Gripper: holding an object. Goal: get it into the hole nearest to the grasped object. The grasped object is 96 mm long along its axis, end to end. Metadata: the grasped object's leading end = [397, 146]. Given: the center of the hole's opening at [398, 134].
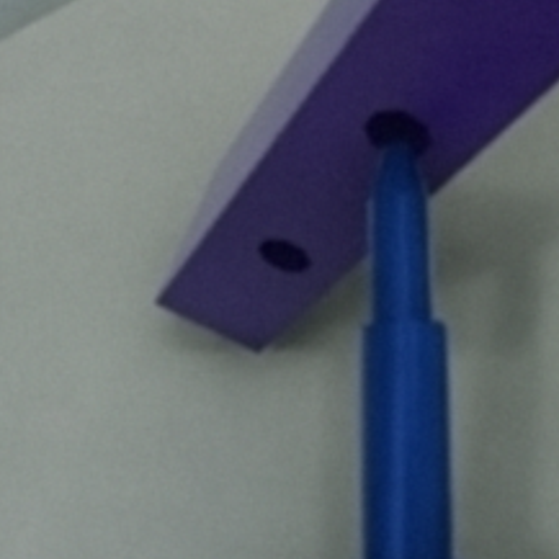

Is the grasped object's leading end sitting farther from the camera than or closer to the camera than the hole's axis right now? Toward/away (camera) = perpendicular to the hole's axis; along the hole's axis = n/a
farther
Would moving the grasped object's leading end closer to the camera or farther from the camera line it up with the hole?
closer
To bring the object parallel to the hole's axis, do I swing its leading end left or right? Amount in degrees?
right, 19°
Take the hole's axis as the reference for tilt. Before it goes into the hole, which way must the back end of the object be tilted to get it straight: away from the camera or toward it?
The back end must be tilted 21° toward the camera.
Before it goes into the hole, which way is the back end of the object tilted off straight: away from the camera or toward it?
The back end is tilted 21° away from the camera.
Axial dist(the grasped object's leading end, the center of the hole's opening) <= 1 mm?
yes
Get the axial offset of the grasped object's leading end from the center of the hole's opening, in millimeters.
1 mm
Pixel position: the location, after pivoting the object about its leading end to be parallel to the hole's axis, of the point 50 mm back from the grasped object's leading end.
[305, 427]
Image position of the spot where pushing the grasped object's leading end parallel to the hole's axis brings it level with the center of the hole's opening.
[399, 141]
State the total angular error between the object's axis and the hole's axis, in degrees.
28°
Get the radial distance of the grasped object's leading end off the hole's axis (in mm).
2 mm
